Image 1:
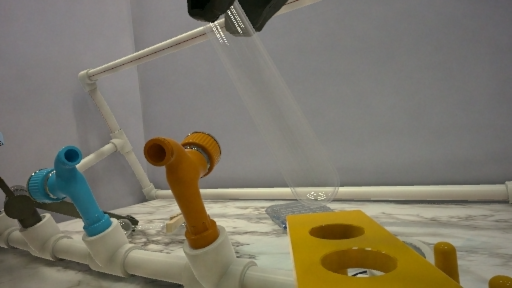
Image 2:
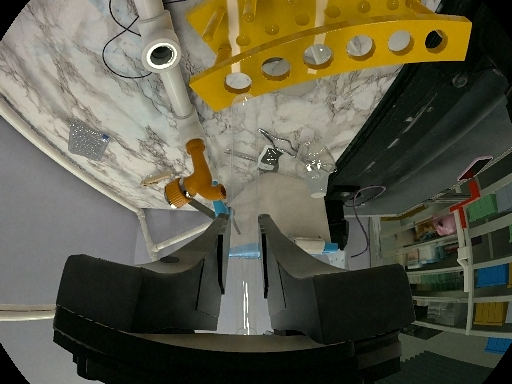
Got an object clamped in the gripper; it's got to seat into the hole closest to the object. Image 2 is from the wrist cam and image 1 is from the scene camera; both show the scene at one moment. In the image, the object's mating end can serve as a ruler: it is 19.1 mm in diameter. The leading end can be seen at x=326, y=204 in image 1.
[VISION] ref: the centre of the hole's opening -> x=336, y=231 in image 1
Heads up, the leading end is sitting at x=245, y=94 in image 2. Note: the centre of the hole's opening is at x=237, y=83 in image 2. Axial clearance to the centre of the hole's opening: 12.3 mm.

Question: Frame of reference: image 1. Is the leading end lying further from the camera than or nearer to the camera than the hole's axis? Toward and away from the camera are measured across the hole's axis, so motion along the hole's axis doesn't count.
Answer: nearer

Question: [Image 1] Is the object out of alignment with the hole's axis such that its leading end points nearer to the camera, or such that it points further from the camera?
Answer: nearer

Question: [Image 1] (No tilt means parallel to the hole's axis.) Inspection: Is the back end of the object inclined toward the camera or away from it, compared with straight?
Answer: The back end is inclined 8° away from the camera.

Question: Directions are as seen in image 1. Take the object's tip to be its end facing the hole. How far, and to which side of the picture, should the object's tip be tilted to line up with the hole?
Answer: 24° to the left

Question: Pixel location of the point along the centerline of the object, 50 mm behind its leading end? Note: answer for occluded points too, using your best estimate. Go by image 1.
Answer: x=267, y=98

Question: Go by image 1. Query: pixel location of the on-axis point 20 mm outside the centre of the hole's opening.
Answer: x=331, y=182

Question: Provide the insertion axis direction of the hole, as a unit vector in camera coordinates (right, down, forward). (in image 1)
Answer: [0.09, 1.00, -0.01]

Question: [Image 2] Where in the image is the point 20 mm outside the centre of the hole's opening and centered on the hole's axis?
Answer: x=235, y=100

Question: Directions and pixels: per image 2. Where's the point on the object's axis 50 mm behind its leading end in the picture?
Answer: x=244, y=161

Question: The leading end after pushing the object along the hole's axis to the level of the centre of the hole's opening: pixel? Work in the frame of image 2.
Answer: x=245, y=84

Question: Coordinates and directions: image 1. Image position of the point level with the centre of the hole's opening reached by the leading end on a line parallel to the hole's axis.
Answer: x=329, y=235

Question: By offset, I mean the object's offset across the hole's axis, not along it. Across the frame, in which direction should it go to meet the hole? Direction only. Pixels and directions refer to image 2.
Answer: left

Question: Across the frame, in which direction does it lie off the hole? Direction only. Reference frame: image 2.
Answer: right
